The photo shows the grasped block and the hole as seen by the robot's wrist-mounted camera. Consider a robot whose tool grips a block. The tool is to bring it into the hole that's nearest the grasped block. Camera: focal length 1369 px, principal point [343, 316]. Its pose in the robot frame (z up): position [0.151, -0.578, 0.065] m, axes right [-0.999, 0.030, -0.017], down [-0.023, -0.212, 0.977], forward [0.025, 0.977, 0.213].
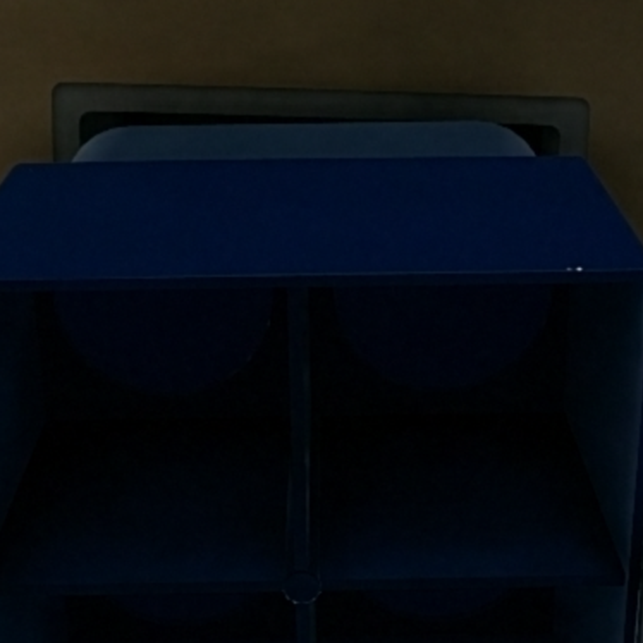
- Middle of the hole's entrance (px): [312, 352]
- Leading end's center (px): [308, 345]
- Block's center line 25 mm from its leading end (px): [306, 430]
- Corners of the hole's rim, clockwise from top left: [79, 110], [560, 124], [533, 582], [86, 560]
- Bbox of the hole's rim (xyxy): [79, 110, 560, 582]
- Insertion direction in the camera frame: [0.06, -0.21, 0.98]
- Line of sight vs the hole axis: 15°
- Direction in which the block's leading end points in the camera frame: [-0.02, -0.37, 0.93]
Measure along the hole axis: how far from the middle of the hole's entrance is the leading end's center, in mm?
Hard to tell from nearly end-on: roughly 4 to 24 mm. A side view would settle it.
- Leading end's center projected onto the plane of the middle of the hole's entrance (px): [312, 333]
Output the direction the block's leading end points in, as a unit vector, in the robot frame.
[0.05, 0.98, -0.17]
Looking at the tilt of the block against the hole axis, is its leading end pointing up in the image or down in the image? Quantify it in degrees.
10° up
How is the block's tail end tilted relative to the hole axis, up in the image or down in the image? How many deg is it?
10° down
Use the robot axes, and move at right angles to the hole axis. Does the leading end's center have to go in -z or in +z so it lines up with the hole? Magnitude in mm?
2.7 mm +z
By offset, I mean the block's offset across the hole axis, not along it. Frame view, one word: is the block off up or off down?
up
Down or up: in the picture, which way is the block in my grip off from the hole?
up
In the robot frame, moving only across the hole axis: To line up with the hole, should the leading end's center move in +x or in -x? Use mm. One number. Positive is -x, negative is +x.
0.1
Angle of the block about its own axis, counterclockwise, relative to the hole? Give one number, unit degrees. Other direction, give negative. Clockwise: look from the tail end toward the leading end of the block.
2
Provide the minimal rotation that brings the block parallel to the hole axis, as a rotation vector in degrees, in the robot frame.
[10, 0, 5]
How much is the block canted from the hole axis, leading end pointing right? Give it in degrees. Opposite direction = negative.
-4
